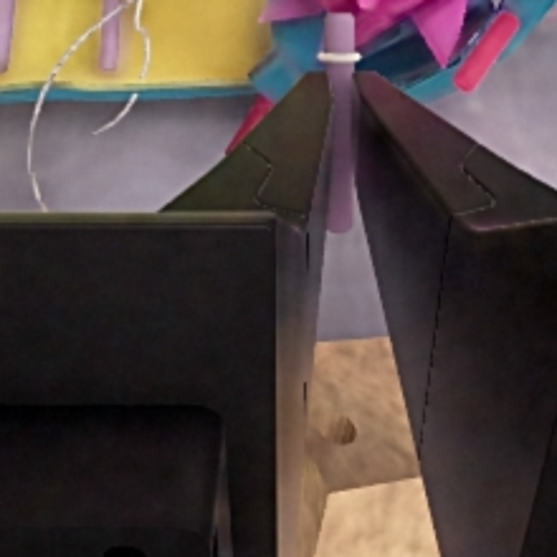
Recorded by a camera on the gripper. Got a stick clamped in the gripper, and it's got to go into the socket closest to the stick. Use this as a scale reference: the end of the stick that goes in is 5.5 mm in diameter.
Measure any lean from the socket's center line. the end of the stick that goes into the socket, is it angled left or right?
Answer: right
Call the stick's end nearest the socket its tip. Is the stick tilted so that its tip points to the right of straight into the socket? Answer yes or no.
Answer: yes
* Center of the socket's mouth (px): (337, 428)
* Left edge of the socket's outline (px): (317, 421)
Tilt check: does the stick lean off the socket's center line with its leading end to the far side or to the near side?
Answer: Near side
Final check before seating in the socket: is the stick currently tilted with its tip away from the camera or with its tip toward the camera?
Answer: It is tilted with its tip 4° toward the camera.
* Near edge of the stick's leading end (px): (336, 234)
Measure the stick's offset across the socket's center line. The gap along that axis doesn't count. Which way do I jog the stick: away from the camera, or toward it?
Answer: toward
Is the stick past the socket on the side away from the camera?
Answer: Yes
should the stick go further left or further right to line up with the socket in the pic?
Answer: further right
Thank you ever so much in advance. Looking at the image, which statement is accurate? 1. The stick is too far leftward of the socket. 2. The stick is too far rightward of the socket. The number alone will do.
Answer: 1
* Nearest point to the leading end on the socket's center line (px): (375, 251)
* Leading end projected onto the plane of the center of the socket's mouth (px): (303, 397)
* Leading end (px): (338, 229)
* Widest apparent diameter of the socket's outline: 41 px
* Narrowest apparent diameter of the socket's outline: 29 px
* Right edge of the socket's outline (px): (356, 434)
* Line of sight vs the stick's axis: 70°
